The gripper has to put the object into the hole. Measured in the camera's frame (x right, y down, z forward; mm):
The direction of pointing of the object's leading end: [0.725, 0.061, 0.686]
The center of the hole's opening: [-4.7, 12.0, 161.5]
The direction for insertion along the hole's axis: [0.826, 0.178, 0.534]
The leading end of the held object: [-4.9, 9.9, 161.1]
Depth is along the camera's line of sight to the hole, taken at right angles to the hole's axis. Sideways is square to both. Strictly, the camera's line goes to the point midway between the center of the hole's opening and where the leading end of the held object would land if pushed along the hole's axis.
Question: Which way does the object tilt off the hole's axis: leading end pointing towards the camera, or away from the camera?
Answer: Away
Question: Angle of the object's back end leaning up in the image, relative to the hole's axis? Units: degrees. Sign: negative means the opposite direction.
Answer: -6
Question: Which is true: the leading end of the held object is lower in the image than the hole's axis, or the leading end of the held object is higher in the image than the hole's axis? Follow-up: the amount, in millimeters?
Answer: 2 mm higher
